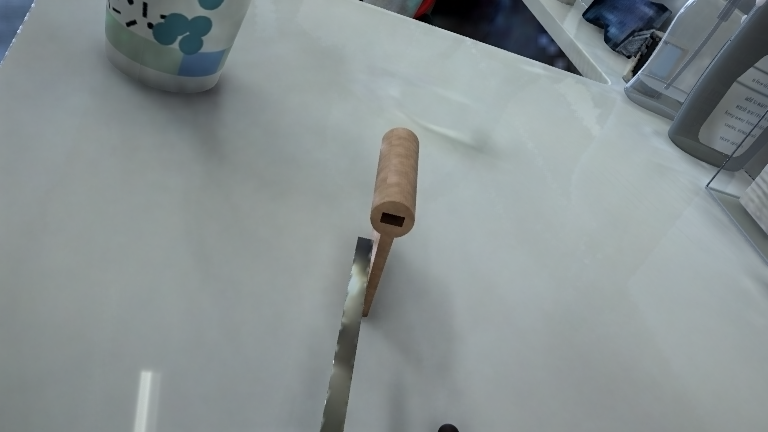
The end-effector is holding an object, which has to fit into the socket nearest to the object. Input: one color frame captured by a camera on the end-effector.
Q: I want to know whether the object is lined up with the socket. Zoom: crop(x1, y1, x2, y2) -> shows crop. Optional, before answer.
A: crop(300, 180, 440, 320)
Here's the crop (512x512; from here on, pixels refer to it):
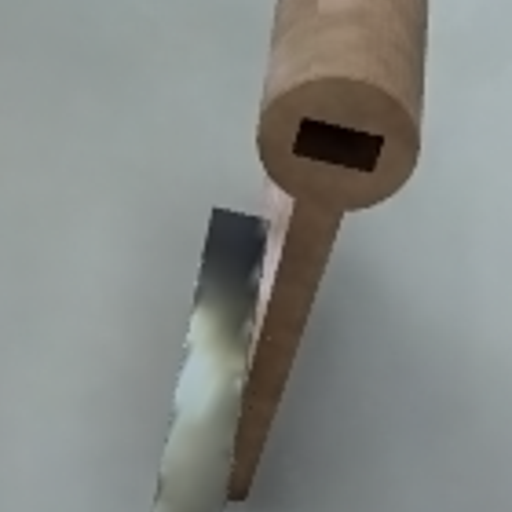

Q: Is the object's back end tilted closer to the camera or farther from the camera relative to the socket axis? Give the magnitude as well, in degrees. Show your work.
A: If it were straight, the object would be seen about 36° from end-on
It's seen about 34° from end-on
Its back end leans 36 - 34 = 2° closer to the camera, so its leading end points farther from the camera
Answer: Closer, 2°

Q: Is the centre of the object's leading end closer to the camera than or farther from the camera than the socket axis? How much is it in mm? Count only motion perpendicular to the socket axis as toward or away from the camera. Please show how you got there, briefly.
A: Leading end at (239, 221), socket at (338, 145)
Gap along the axis ≈ 8.9 mm
Pushed straight in, it lands at (247, 170)
Its miss has a component of 36.4 px farther from the camera
Scale that way ≈ 8.04 px/mm
Offset = 36.4 / 8.04 = 4.5 mm
Answer: Farther, 4.5 mm
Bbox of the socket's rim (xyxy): [291, 117, 385, 173]
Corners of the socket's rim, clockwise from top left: (301, 117), (385, 137), (373, 173), (291, 154)
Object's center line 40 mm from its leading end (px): (194, 473)
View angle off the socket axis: 34°
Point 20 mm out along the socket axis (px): (325, 262)
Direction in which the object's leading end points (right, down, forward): [0.08, -0.52, 0.85]
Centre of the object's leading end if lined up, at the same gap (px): (332, 195)
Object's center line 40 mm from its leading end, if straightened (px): (198, 487)
